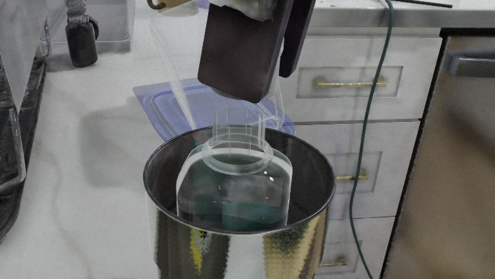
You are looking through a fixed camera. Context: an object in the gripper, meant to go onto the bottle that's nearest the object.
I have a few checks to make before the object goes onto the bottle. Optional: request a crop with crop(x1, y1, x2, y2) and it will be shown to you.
crop(200, 50, 300, 150)
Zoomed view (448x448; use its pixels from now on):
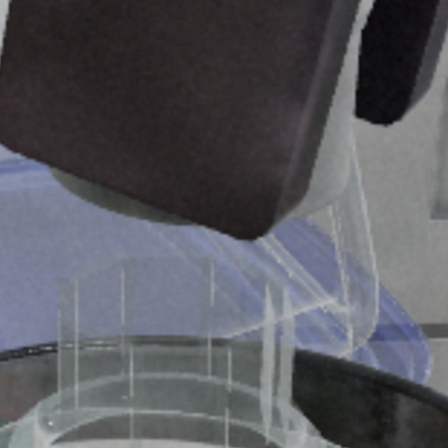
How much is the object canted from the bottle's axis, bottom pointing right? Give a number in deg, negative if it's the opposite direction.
-1.6
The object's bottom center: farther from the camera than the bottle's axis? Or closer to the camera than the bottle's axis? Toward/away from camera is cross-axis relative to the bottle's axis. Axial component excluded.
Farther
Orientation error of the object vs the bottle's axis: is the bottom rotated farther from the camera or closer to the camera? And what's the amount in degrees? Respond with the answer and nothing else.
0.3° closer
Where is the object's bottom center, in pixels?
(196, 167)
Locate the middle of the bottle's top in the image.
(174, 299)
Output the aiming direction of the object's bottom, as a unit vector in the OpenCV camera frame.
[-0.07, 0.87, 0.49]
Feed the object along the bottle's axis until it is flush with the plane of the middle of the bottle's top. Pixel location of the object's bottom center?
(193, 236)
